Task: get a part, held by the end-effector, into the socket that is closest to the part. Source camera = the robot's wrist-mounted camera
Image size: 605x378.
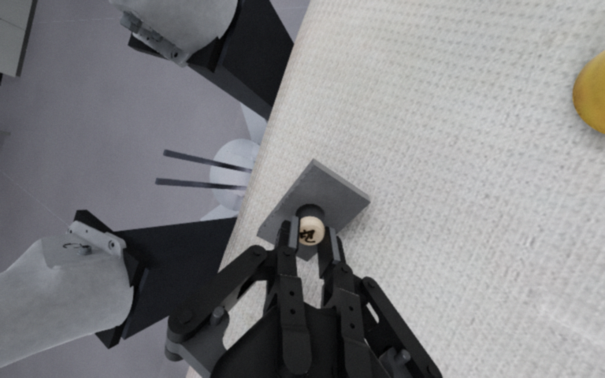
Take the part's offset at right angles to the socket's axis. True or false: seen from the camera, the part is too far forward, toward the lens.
False

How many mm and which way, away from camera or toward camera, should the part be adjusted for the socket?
3 mm toward the camera.
